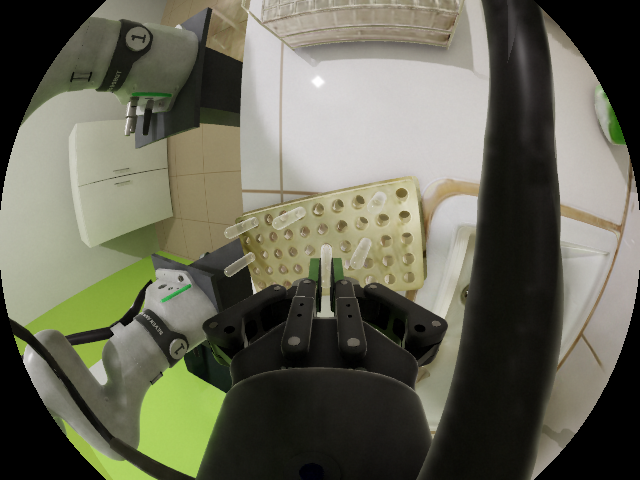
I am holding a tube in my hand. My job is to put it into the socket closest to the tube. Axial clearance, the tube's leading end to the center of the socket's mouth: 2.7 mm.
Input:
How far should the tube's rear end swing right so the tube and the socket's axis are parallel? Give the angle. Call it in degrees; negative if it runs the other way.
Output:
-18.0
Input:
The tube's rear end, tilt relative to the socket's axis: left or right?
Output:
right
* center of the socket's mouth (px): (326, 248)
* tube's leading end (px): (326, 249)
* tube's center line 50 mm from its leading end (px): (326, 271)
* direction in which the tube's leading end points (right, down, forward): [0.03, -0.34, 0.94]
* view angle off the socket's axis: 28.3°
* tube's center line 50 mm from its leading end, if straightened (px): (308, 269)
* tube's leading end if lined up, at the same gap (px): (326, 249)
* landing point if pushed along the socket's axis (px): (327, 248)
